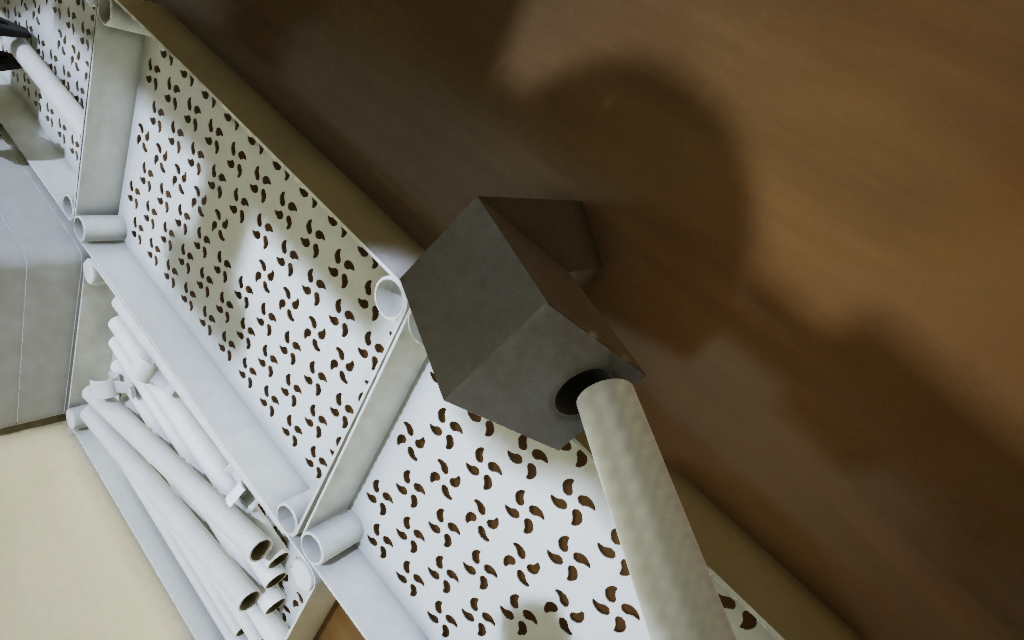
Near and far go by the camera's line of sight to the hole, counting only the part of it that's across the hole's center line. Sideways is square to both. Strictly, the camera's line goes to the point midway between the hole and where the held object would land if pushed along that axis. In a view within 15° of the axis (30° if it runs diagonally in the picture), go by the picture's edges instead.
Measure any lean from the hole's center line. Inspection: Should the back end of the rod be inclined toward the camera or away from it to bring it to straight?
The back end should be inclined 1.7° toward the camera.
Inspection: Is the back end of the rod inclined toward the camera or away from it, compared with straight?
The back end is inclined 1.7° away from the camera.
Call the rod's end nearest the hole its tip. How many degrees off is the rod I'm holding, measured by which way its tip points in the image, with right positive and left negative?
11.6°
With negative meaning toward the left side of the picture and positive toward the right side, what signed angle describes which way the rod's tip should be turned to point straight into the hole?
-11.6°
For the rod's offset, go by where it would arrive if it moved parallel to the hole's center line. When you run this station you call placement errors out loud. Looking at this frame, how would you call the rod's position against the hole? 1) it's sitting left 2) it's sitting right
2
